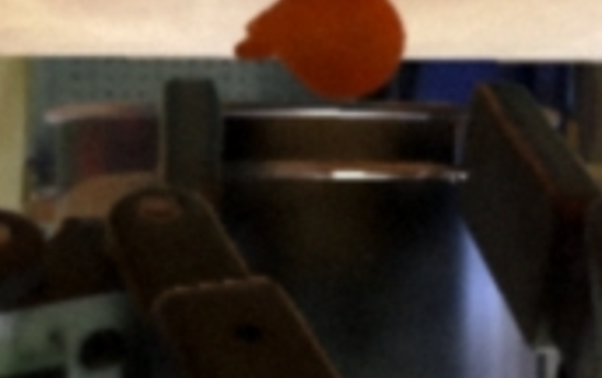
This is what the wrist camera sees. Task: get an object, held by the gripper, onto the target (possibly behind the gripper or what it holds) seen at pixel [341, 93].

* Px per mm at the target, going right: 5.3
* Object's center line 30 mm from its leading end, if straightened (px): (292, 269)
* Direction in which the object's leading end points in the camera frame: [0.01, -1.00, 0.06]
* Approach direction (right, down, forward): [0.02, -1.00, 0.04]
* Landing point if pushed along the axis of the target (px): (294, 93)
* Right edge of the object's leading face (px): (558, 112)
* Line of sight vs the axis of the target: 87.4°
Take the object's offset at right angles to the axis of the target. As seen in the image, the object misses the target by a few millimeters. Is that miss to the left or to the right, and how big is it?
To the left, 8.9 mm
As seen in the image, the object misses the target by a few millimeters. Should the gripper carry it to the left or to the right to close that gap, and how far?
To the right, 8.9 mm
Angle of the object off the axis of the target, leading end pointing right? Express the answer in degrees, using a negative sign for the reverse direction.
-0.6
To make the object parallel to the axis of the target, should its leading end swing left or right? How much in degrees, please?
Right, 0.6°
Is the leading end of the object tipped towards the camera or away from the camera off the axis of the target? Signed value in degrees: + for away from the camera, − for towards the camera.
1.0
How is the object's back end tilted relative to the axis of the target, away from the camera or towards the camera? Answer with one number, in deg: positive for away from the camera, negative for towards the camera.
-1.0
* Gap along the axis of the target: 3.7 mm
